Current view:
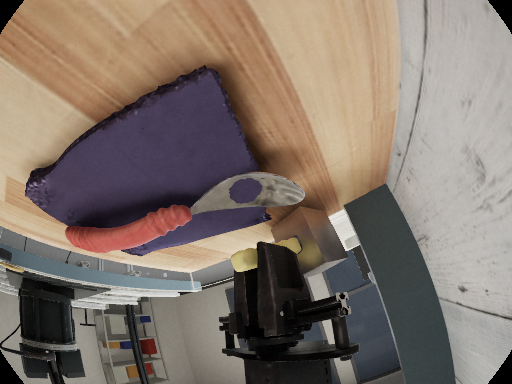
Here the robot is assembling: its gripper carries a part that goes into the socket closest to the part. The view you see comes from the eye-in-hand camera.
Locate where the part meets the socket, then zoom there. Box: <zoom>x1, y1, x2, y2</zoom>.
<zoom>220, 180, 320, 280</zoom>
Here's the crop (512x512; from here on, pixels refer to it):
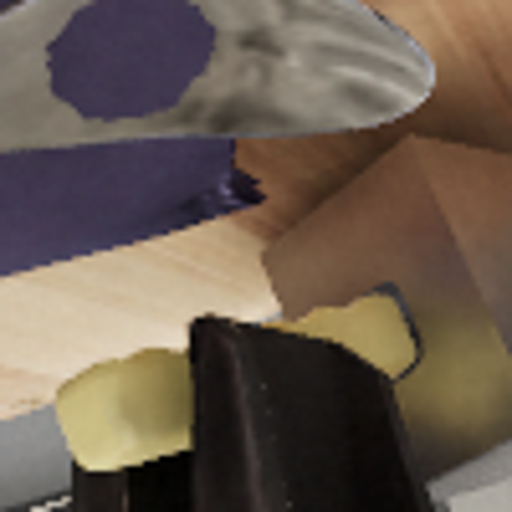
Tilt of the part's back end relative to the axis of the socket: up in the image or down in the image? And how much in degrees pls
Down, 7.8 deg
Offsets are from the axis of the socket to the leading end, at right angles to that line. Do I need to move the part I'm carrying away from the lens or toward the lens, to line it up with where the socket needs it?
I need to move it away from the lens.
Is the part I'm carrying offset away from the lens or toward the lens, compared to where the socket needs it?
It's offset toward the lens.
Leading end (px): (378, 343)
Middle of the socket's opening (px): (372, 343)
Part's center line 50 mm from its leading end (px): (115, 410)
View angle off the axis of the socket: 37.8 deg
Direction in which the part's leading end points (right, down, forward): [0.72, 0.04, 0.69]
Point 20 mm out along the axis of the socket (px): (281, 347)
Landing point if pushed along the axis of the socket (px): (385, 342)
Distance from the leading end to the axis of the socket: 2.4 mm
